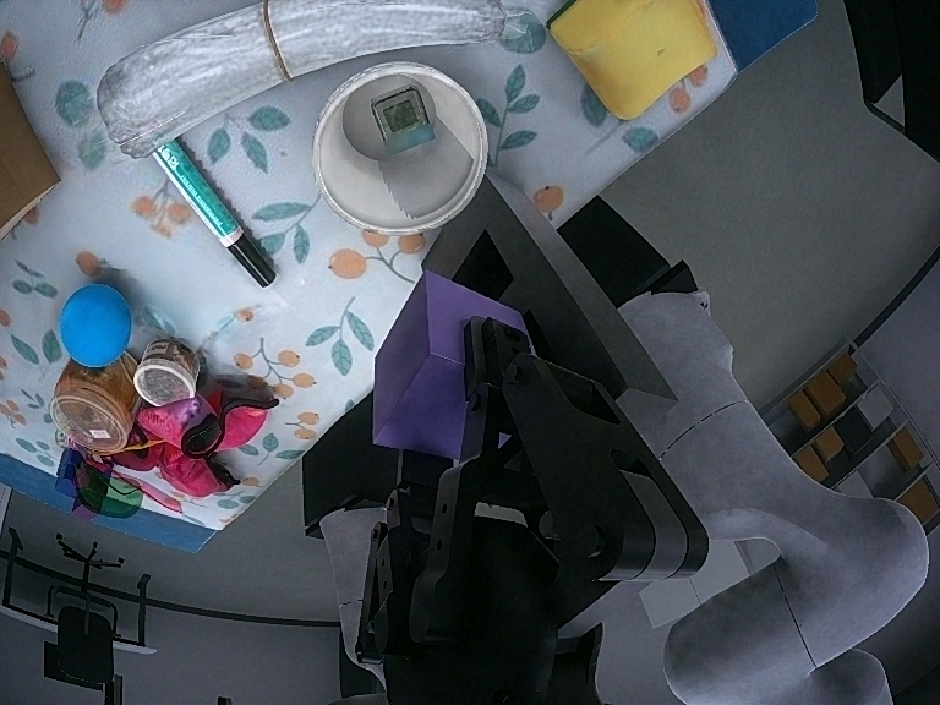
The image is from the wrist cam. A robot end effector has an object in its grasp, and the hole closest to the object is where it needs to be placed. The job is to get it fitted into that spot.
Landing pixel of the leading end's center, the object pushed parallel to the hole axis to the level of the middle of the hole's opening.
(513, 389)
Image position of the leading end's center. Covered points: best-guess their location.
(504, 387)
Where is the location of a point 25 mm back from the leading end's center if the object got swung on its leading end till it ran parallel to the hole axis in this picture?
(456, 377)
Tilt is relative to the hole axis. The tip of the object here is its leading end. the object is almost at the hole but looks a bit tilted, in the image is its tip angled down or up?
its tip is angled down.
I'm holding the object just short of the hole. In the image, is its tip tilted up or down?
Down
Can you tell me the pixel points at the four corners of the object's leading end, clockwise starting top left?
(523, 312), (552, 395), (483, 464), (469, 382)
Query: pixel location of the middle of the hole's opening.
(513, 390)
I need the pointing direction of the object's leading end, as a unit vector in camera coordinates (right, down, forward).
[0.86, 0.28, 0.41]
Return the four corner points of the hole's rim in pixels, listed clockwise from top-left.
(529, 307), (576, 397), (496, 472), (468, 384)
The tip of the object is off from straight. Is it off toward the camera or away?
toward
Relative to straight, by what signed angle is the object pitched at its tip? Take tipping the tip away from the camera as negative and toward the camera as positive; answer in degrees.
+7°
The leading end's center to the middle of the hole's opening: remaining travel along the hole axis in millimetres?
5.1 mm
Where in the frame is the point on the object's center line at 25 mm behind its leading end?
(453, 372)
